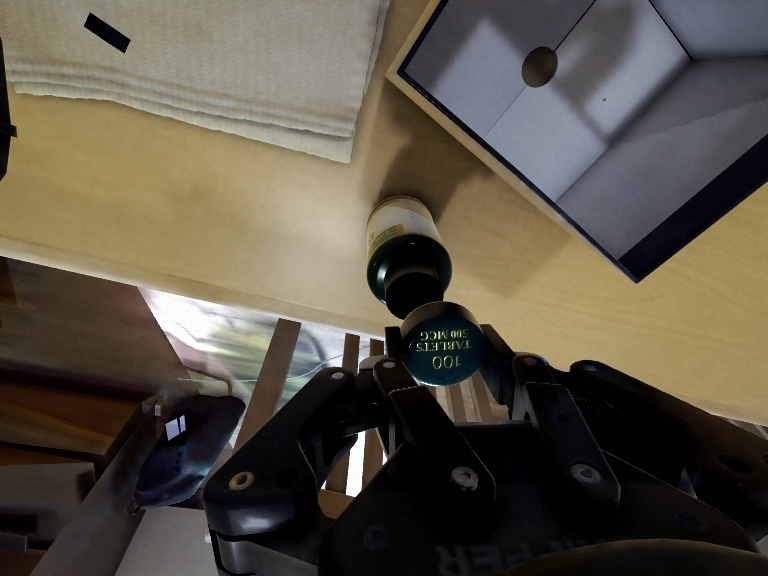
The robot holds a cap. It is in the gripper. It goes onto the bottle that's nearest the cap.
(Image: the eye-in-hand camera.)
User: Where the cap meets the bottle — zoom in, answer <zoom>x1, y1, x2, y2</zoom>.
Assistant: <zoom>360, 260, 530, 430</zoom>
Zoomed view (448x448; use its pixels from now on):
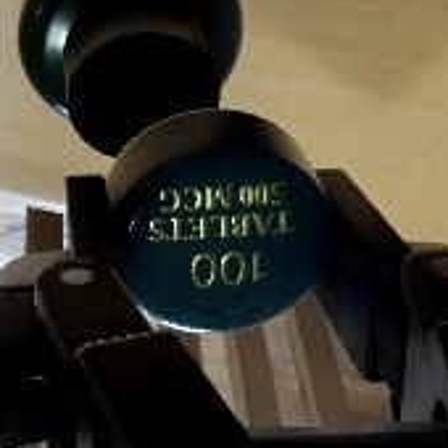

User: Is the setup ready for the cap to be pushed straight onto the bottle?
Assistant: Not yet. Swing the cap's tail end 4° to the far side, pivoting on its leading end. Move the cap 7.3 mm left and 11.1 mm to the near side. Then push it straight on.

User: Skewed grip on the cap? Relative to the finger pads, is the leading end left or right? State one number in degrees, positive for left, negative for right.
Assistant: -2

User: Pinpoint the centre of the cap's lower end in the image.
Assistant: [207, 198]

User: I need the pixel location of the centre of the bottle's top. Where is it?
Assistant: [143, 99]

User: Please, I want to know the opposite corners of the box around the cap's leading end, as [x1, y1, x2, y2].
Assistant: [102, 107, 314, 280]

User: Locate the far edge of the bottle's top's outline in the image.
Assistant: [159, 159]

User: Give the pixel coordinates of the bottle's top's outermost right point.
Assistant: [220, 81]

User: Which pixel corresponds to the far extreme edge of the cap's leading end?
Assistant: [226, 278]

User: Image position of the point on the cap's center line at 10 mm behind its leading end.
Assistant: [216, 231]

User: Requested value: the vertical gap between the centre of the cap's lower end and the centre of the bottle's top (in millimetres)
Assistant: 20.4

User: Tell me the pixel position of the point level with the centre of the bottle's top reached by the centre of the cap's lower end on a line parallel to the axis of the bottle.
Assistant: [190, 134]

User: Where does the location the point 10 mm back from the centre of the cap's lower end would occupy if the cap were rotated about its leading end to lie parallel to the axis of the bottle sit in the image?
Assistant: [217, 235]
